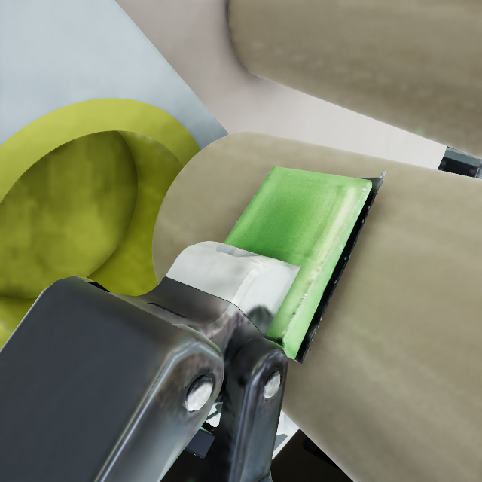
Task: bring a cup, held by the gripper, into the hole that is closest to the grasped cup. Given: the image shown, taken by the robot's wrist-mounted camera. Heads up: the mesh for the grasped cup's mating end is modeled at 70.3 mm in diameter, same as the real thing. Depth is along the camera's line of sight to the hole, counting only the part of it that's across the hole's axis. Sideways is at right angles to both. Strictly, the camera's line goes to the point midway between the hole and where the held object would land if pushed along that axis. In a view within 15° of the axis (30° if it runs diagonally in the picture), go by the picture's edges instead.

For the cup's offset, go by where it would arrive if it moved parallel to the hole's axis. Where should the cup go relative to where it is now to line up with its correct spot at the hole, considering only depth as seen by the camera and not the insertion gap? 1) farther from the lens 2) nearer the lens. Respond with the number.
2
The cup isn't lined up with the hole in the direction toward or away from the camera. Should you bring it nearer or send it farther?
Nearer
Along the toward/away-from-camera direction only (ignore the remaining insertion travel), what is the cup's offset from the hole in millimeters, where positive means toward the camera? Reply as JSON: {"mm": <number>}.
{"mm": -31}
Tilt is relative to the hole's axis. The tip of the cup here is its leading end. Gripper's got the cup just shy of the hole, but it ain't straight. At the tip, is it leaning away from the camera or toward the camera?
Away
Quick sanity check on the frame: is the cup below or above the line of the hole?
Above
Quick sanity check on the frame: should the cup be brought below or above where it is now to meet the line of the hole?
Below
